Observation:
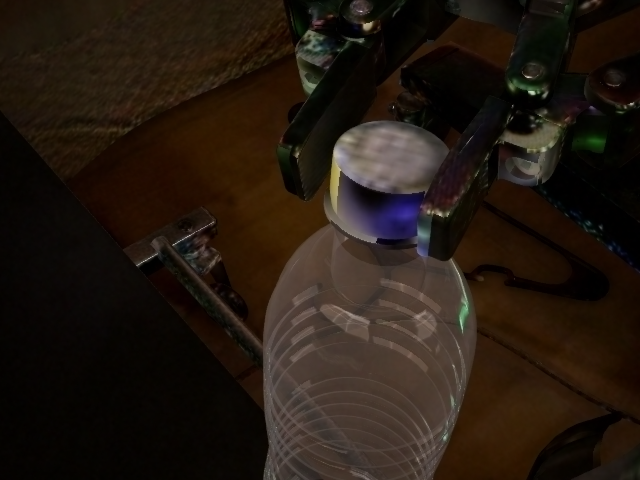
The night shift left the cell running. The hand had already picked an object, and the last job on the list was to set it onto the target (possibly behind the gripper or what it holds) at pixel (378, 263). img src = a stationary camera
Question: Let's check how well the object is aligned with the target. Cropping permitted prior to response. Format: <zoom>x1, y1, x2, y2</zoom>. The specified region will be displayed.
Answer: <zoom>210, 130, 520, 440</zoom>
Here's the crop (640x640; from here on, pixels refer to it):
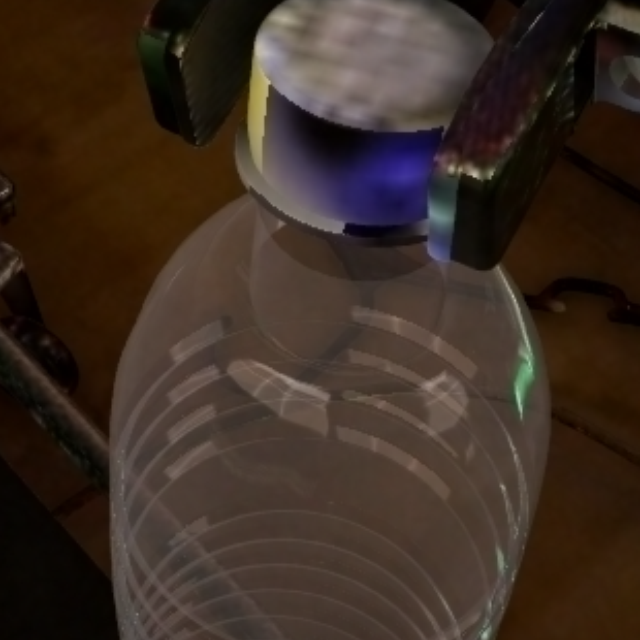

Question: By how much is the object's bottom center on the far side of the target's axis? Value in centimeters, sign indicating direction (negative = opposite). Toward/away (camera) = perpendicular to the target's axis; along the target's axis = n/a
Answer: 0.39

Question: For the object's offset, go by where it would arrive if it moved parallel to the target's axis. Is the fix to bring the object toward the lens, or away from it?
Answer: Toward the lens, 3.9 mm.

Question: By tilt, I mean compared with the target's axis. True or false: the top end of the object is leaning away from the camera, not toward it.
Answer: True

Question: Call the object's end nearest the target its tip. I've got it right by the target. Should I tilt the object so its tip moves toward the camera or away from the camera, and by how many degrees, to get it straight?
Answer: Tip away from the camera, 9.9°

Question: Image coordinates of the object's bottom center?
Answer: [363, 164]

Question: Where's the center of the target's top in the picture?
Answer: [347, 276]

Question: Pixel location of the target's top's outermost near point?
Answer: [330, 393]

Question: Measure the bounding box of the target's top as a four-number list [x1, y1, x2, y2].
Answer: [206, 169, 487, 393]

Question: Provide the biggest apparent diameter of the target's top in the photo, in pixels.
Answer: 283

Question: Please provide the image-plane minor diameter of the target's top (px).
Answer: 224

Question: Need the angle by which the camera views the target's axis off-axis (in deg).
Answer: 37.4

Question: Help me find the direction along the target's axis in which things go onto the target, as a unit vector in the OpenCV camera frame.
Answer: [-0.05, 0.62, 0.78]

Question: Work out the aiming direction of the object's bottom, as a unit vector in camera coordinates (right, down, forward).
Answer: [-0.08, 0.74, 0.67]

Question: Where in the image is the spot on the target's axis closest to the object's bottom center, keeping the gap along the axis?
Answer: [360, 188]

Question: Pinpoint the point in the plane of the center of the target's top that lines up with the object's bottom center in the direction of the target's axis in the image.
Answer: [350, 252]
